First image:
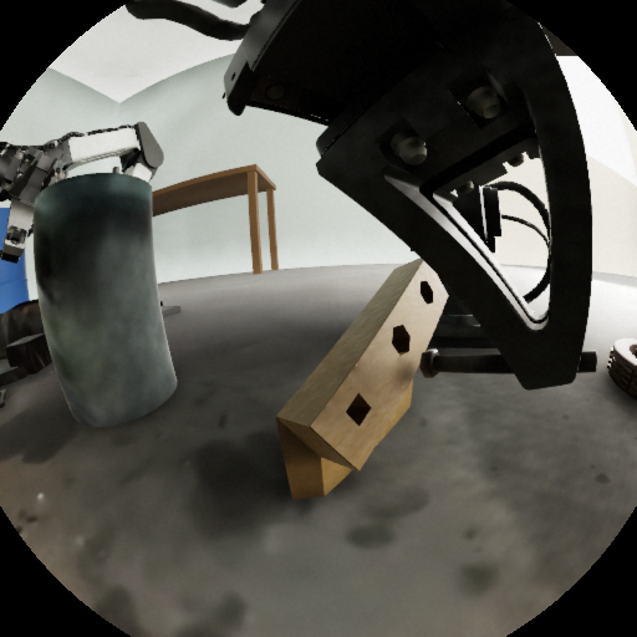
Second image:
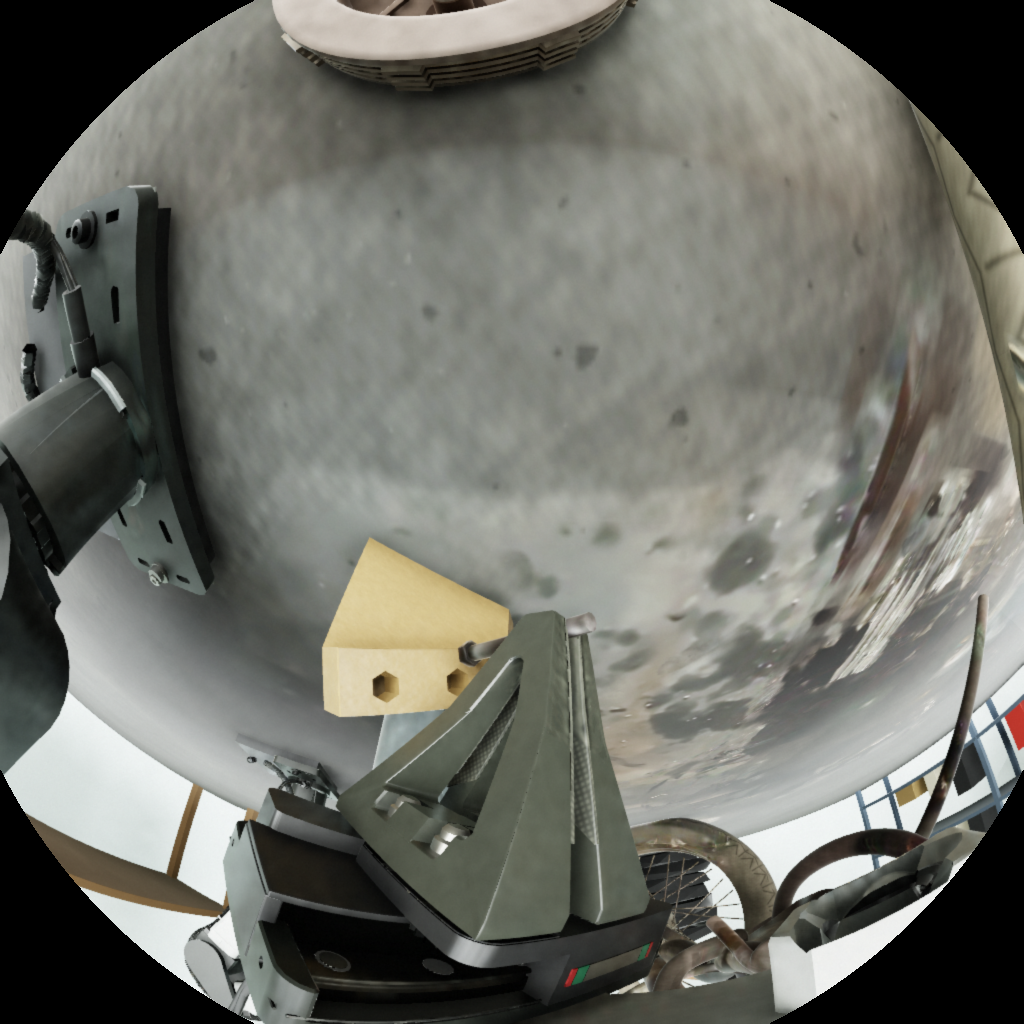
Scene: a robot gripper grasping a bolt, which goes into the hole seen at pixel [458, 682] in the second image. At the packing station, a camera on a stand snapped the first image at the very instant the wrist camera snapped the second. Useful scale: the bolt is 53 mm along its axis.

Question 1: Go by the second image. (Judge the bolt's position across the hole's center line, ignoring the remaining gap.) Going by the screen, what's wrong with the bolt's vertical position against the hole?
It's high
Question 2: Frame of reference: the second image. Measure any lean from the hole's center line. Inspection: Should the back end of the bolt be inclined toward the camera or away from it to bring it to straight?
The back end should be inclined 2° toward the camera.
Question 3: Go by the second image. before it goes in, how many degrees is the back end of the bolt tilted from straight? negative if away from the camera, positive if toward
-2°
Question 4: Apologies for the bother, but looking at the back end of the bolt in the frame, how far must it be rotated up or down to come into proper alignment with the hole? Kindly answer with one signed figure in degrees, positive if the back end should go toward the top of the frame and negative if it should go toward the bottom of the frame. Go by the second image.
-7°
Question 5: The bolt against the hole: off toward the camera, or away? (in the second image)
away
